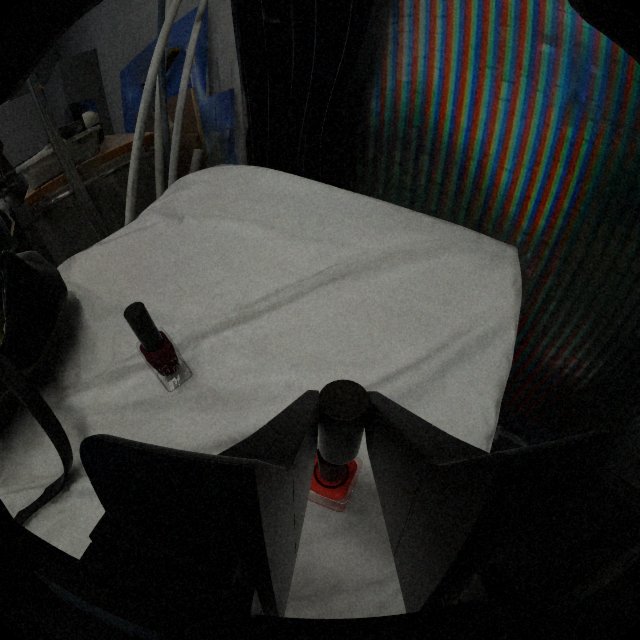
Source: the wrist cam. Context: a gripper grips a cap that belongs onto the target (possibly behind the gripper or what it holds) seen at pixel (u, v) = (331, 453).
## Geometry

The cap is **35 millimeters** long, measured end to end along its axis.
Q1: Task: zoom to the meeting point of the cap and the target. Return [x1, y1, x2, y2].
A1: [290, 380, 400, 490]
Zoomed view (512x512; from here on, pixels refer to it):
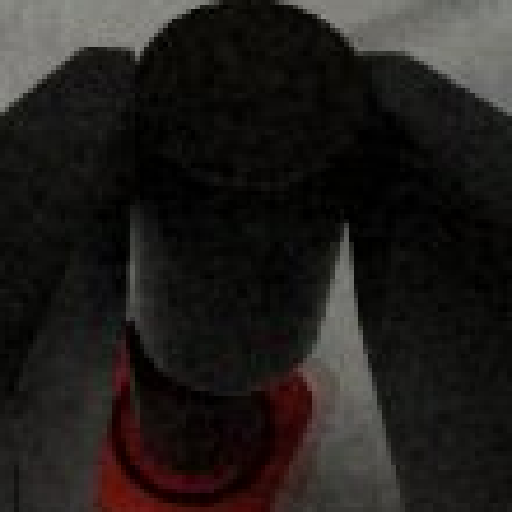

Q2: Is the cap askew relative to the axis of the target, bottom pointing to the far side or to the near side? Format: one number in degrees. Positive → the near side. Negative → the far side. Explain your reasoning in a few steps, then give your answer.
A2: If it were straight, the cap would be seen about 20° from end-on
It's seen about 27° from end-on
Its top leans 27 - 20 = 7° to the far side, so its bottom points to the near side
Answer: 7

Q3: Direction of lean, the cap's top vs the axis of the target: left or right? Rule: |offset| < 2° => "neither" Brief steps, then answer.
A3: Bottom at (228, 310)
30 mm back along its center line: (248, 124)
If it were straight, that would be at (239, 169)
The difference has a component of 7.8 px right
At about 14.12 px/mm, that's 7.8 / 14.12 = 0.6 mm
Its top leans asin(0.6 / 30) = 1° that way, so its bottom points left
Answer: neither

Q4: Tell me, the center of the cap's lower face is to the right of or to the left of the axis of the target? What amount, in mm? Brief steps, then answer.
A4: Bottom at (228, 310), target at (194, 340)
Gap along the axis ≈ 3.6 mm
Pushed straight on, it lands at (227, 322)
Its miss has a component of 33.0 px right
Scale that way ≈ 11.07 px/mm
Offset = 33.0 / 11.07 = 3.0 mm
Answer: 3.0 mm right

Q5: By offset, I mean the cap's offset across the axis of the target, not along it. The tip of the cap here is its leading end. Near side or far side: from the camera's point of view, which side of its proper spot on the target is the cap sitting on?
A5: Far side

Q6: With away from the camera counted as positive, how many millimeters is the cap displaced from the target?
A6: 1.9 mm
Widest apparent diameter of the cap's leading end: 190 px
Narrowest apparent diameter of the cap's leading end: 164 px
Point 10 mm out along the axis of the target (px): (194, 304)
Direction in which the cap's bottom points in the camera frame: [0.00, 0.77, 0.63]
